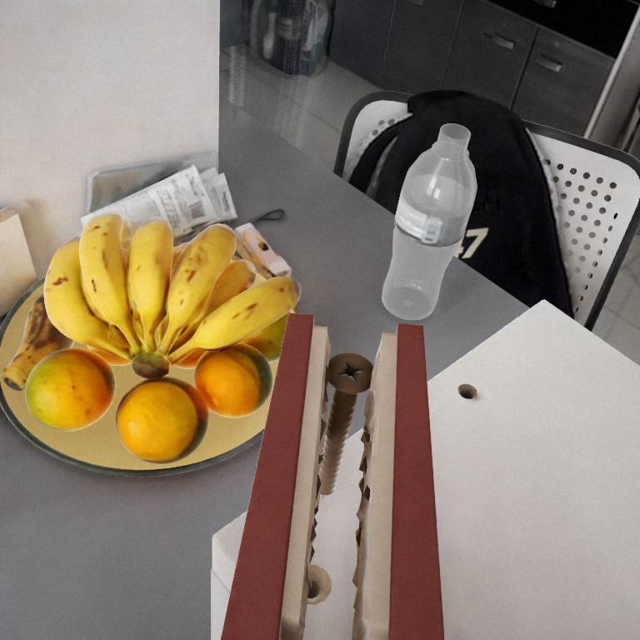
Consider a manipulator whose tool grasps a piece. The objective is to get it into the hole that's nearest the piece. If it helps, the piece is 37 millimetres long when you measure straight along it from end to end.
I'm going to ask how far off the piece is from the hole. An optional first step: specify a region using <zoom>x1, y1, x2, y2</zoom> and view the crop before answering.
<zoom>170, 320, 490, 640</zoom>
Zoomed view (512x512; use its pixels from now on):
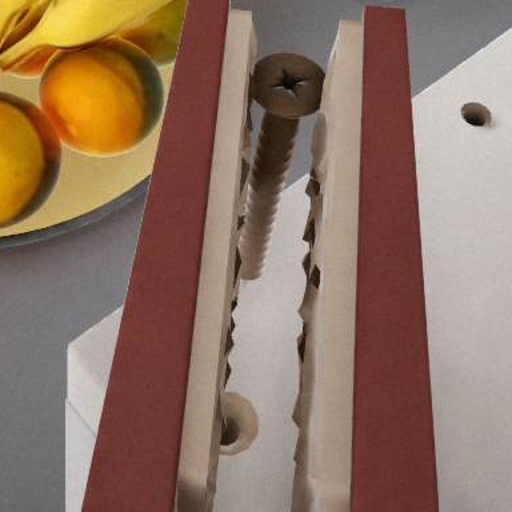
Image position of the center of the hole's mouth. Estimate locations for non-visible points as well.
(226, 422)
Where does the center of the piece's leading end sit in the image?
(243, 288)
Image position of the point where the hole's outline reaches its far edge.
(232, 396)
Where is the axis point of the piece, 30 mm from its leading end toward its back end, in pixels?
(279, 127)
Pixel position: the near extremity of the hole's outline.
(220, 449)
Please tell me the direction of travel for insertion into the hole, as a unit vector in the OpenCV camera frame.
[-0.11, 0.69, 0.71]
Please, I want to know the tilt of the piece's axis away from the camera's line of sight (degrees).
30.1°
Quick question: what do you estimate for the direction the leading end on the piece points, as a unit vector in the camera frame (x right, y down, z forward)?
[-0.11, 0.69, 0.72]
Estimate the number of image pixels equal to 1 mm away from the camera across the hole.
8.3
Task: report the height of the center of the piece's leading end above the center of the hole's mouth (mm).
15 mm
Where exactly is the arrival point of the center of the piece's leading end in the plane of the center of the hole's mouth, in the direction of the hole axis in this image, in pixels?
(229, 349)
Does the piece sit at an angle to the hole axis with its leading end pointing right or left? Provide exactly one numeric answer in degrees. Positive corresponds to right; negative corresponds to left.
-0.1
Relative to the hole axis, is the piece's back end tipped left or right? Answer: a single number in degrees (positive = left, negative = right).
-0.1
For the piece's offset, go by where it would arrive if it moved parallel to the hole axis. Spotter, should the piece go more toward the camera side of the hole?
Yes
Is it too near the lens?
No
